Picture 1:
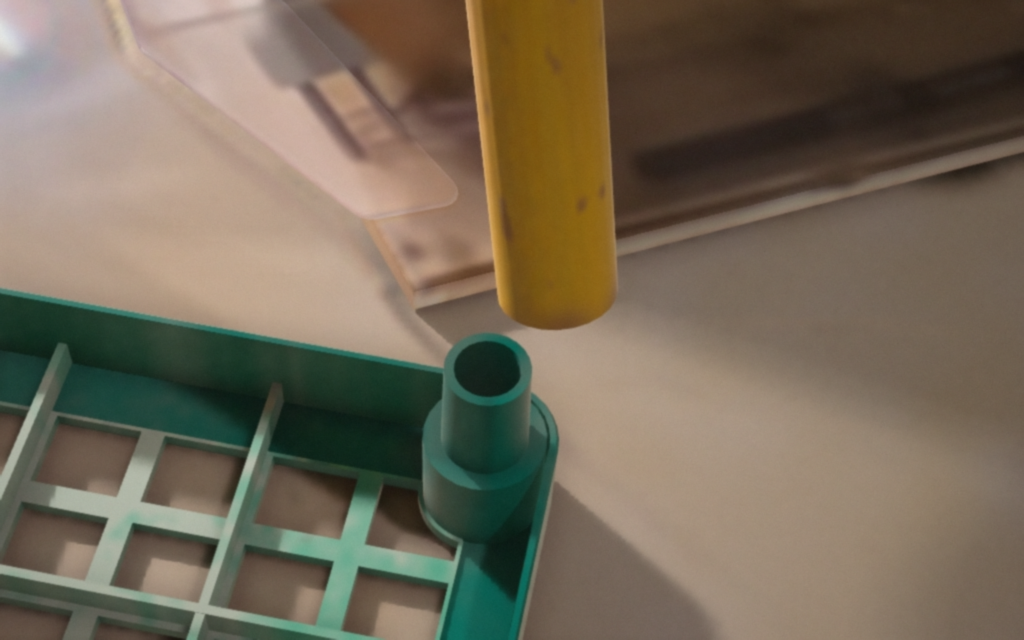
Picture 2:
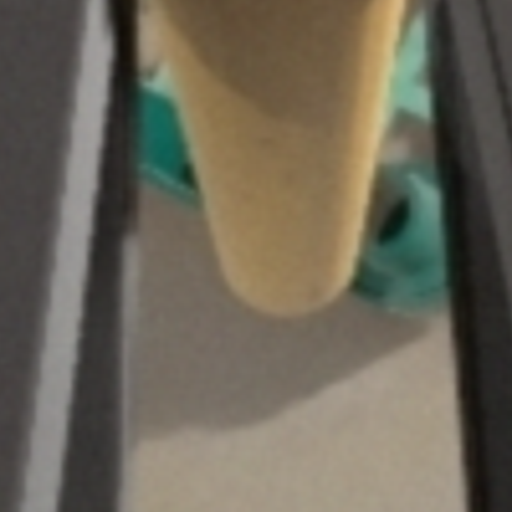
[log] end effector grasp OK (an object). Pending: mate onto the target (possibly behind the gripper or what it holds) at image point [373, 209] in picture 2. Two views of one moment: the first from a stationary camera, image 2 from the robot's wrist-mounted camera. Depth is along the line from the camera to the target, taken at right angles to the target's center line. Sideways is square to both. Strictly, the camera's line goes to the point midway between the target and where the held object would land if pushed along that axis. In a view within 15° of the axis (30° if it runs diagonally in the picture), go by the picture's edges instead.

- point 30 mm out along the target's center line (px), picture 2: (324, 180)
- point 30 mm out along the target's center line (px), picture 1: (492, 263)
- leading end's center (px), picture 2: (287, 249)
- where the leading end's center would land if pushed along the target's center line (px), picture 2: (334, 269)
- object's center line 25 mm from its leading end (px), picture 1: (547, 164)
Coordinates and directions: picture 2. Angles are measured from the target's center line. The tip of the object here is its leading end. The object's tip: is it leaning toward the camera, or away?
away
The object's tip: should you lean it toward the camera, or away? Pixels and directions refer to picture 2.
toward
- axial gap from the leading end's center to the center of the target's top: 26.8 mm
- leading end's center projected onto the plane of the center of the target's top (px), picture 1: (549, 384)
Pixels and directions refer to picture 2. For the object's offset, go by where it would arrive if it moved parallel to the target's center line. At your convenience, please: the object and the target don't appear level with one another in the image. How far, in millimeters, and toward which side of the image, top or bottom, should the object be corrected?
Toward the top, 11.1 mm
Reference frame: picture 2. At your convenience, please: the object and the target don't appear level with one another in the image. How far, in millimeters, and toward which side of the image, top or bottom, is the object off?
Toward the bottom, 11.1 mm
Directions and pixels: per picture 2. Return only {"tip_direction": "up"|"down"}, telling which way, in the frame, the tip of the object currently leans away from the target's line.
{"tip_direction": "down"}
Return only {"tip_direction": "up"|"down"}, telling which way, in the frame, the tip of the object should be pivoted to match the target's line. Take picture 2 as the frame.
{"tip_direction": "up"}
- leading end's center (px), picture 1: (557, 291)
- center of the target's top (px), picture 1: (487, 368)
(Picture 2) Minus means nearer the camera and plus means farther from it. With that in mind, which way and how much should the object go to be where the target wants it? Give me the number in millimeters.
-1.1 mm
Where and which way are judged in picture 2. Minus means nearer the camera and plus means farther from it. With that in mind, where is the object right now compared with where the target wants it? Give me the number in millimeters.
+1.1 mm
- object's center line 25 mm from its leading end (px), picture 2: (286, 219)
